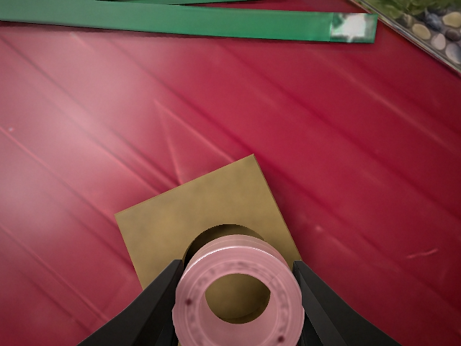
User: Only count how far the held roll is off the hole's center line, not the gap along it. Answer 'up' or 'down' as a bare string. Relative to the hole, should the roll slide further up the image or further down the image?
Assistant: up
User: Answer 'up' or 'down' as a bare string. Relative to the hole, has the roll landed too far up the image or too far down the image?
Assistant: down
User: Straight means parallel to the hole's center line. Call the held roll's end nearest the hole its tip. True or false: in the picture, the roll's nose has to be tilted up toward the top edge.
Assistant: False
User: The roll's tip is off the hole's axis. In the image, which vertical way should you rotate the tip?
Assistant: Down
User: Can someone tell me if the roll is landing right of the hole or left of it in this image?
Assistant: It's landing right of it.
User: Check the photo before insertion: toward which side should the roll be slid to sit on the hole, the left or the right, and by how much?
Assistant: The left, 3.2 mm
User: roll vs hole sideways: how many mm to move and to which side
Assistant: 3.2 mm, left
